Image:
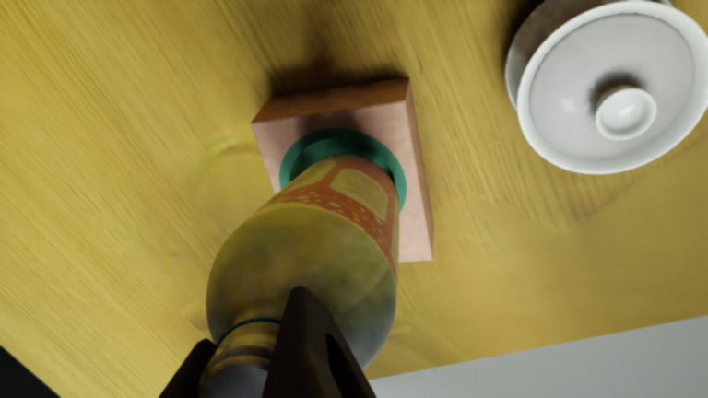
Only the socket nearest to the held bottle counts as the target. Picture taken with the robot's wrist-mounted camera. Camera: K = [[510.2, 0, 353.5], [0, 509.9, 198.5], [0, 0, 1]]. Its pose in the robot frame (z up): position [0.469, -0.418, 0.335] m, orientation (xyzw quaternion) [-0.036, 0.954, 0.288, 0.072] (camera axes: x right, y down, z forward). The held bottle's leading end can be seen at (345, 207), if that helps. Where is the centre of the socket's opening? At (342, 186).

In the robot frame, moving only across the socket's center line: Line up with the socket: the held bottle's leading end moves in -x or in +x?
+x
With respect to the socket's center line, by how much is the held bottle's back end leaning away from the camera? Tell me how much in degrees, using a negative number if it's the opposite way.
-21
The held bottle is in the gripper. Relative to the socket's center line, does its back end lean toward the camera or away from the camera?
toward
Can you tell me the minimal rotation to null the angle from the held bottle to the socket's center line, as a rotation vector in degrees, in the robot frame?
[-21, 2, 0]
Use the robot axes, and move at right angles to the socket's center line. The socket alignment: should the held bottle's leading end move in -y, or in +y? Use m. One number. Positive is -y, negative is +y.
+0.0015
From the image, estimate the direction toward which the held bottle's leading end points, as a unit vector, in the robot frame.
[0.04, 0.35, -0.93]
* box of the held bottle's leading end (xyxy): [292, 153, 399, 258]
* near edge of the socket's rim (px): (356, 141)
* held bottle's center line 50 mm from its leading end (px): (334, 230)
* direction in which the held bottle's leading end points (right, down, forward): [0.10, -0.22, 0.97]
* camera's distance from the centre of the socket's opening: 32.4 cm
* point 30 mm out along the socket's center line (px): (332, 213)
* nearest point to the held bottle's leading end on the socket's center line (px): (336, 204)
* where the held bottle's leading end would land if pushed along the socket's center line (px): (350, 189)
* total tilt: 21 degrees
